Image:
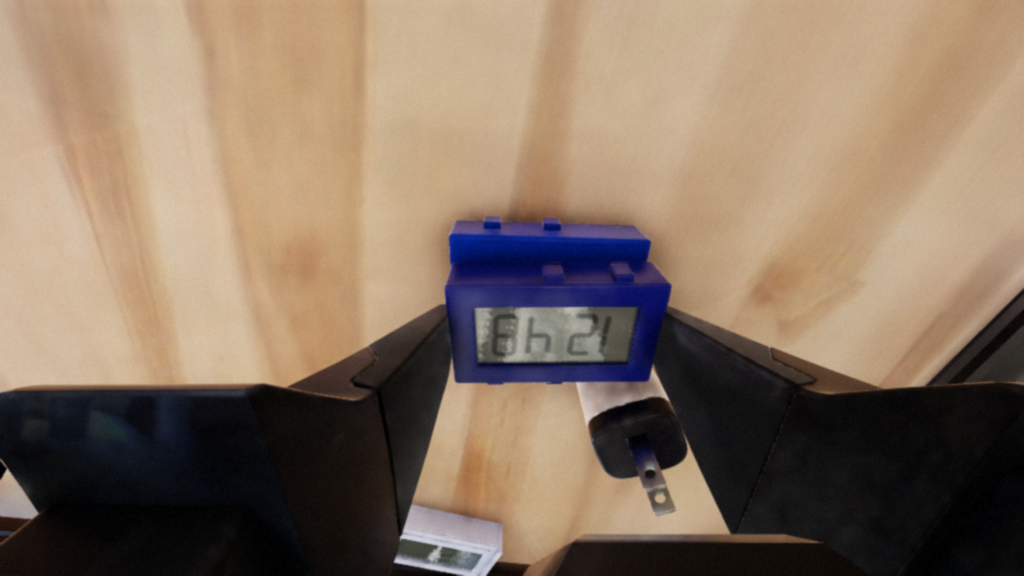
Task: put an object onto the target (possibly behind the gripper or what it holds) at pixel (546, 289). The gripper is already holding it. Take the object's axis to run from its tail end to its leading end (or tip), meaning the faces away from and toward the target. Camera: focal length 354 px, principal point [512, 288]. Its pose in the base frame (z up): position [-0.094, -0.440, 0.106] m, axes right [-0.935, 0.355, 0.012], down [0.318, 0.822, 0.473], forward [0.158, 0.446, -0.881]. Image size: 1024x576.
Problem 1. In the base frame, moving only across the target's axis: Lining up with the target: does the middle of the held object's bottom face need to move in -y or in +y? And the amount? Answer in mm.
-y, 6.6 mm

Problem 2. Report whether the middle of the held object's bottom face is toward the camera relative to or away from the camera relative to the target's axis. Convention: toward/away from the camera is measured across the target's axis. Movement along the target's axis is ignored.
Away

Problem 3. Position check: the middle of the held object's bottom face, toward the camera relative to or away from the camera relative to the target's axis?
Away

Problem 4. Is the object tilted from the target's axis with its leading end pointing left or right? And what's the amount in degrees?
0°

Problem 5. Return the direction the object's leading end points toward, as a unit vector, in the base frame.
[-0.01, -0.01, -1.00]

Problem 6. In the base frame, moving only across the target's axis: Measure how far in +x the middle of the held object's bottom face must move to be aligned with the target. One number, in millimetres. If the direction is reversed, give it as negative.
-1.2

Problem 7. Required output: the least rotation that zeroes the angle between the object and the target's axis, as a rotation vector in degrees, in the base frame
[1, 0, 0]

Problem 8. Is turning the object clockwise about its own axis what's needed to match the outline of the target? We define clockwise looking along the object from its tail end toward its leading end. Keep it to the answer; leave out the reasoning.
Yes

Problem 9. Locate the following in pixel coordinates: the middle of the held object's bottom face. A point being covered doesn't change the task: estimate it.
[549, 309]

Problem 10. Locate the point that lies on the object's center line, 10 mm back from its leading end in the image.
[553, 328]

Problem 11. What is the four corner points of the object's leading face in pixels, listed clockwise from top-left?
[451, 261], [653, 260], [634, 351], [460, 352]

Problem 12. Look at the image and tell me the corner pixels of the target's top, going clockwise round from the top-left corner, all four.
[446, 234], [654, 239], [631, 337], [452, 333]

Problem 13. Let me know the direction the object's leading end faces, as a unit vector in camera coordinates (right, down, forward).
[-0.01, -0.48, 0.88]

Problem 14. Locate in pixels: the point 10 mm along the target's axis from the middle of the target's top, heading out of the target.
[550, 306]

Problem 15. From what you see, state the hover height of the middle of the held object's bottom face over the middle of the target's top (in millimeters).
0.9 mm

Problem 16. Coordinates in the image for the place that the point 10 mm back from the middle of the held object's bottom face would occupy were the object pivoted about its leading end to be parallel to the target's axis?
[553, 328]

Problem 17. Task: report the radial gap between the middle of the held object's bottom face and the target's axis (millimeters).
6.7 mm
